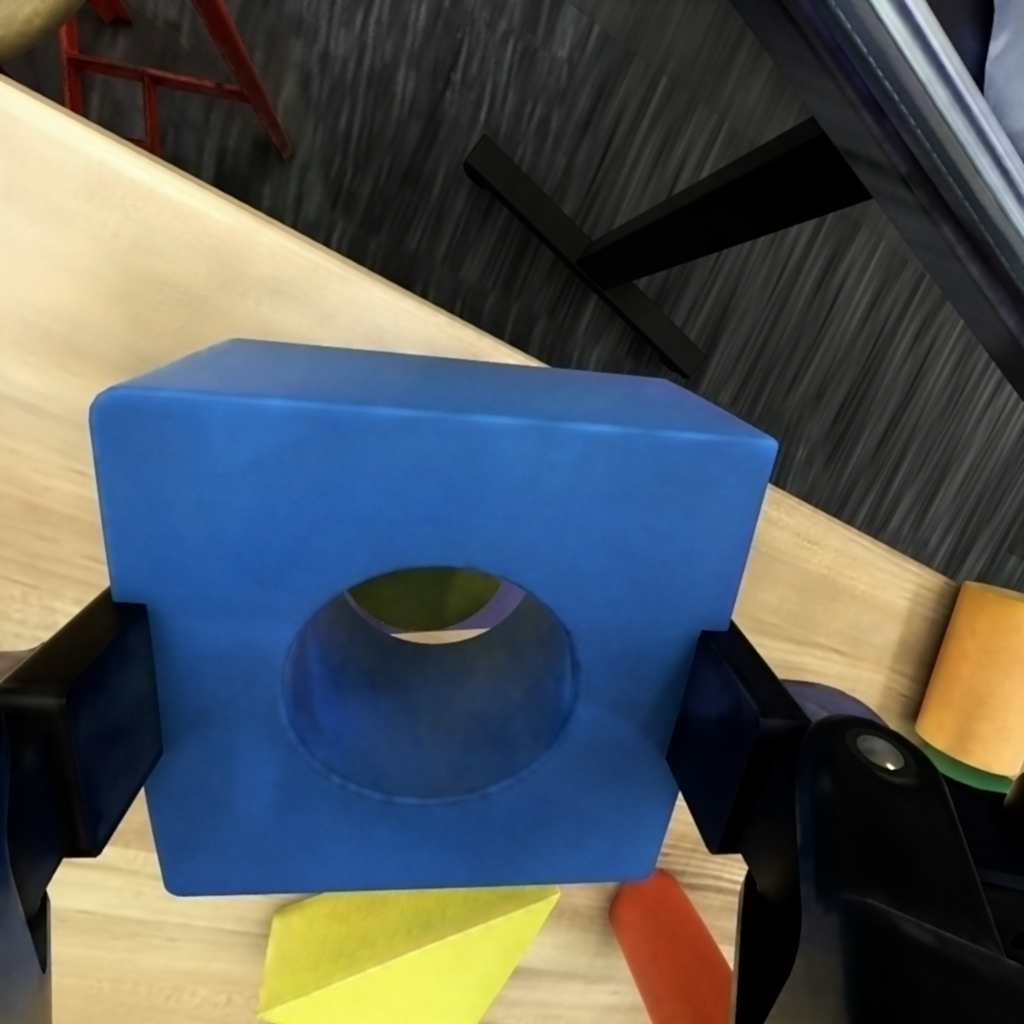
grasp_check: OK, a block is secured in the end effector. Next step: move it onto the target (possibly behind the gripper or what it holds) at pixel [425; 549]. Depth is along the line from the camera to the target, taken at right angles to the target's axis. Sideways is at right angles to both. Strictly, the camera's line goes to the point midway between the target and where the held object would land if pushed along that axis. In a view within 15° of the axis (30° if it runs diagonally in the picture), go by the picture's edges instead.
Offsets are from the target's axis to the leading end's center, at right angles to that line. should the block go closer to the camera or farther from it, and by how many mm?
farther from the camera, 1.5 mm
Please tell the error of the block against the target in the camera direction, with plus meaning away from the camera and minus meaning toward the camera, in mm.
-1.5 mm
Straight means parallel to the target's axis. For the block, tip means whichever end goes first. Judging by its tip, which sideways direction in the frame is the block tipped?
Right
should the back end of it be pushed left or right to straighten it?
right
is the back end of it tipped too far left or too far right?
left
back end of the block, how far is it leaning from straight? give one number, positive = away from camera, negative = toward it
+6°
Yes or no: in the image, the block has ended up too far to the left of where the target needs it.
No
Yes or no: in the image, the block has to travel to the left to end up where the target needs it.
Yes
